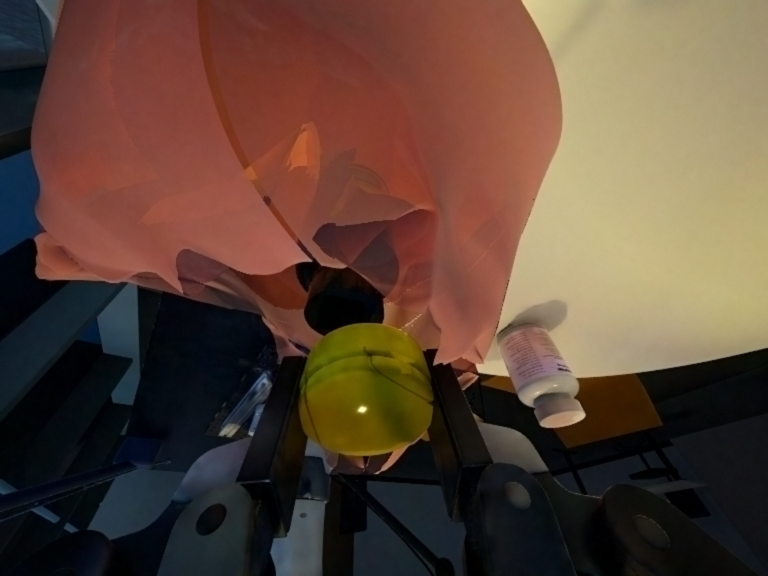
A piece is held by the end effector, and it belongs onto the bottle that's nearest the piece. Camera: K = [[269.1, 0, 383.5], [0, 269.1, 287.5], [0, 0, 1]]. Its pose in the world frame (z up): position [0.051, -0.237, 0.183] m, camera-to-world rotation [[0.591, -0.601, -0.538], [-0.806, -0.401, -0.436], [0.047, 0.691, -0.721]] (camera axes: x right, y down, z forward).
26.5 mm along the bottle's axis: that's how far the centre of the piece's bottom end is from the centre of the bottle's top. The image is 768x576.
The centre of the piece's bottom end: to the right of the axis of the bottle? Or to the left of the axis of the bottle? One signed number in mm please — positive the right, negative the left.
8.9
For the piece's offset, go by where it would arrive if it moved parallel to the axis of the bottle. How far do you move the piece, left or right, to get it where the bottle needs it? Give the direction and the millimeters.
8.9 mm left
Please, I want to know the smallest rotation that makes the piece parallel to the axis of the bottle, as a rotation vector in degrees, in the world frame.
[8, -12, 0]
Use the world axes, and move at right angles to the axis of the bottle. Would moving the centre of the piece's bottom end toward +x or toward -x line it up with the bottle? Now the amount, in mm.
7.7 mm -x
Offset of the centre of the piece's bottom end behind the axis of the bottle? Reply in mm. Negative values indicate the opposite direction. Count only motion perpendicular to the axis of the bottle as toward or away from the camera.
-3.7
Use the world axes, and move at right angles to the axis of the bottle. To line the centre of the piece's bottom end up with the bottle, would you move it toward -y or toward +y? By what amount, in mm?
5.7 mm +y
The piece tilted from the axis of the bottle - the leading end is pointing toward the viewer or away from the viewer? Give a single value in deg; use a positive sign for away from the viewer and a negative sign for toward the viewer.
15
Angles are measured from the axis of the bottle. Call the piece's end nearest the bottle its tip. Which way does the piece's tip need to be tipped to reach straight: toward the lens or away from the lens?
Toward the lens, by 15°.
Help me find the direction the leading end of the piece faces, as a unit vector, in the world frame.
[-0.21, -0.13, -0.97]
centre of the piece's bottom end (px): [366, 371]
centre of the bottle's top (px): [344, 316]
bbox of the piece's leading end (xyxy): [305, 322, 425, 410]
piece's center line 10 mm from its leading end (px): [367, 396]
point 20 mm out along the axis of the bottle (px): [341, 359]
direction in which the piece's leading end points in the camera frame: [-0.06, -0.49, 0.87]
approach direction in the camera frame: [-0.05, -0.69, 0.72]
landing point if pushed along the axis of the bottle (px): [366, 311]
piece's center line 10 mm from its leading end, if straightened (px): [366, 401]
